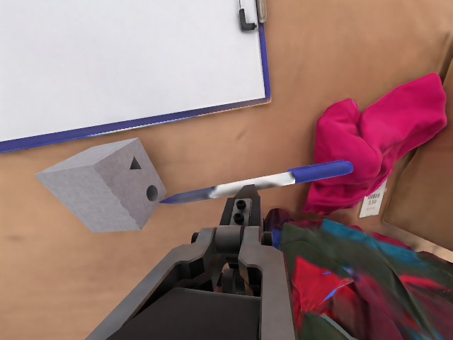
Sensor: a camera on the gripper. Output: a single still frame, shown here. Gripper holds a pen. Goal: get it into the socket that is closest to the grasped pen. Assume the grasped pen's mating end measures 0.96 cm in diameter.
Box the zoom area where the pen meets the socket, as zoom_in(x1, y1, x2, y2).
zoom_in(100, 160, 200, 260)
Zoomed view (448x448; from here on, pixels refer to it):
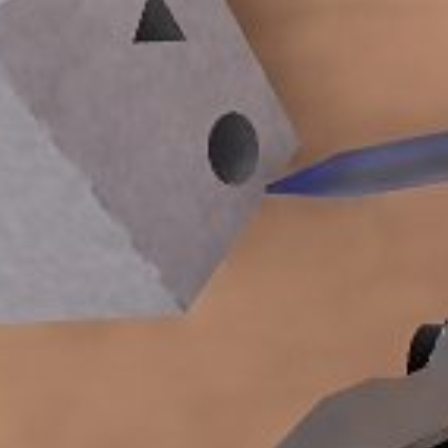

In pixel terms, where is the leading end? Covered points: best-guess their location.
(266, 189)

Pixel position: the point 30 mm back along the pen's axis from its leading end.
(414, 161)

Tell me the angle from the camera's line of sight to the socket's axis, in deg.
51°

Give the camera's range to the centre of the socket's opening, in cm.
15.0 cm

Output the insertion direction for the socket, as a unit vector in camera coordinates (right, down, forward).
[-0.97, 0.13, 0.22]

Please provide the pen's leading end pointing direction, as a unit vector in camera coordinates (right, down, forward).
[-0.98, 0.19, 0.08]

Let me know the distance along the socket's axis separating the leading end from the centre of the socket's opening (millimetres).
5.1 mm

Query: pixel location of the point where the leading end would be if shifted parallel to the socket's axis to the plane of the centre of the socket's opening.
(243, 191)

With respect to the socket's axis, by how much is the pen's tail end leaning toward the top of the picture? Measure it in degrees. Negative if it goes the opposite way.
5

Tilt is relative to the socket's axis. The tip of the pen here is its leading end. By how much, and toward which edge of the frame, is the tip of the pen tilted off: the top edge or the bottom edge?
5° toward the bottom edge

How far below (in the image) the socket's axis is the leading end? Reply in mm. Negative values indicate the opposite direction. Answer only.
8.4

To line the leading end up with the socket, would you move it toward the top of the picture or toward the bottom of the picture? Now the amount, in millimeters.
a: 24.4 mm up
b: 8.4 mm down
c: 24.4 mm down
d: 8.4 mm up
d

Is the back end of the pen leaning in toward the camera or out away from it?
away

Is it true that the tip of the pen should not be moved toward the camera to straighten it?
Yes
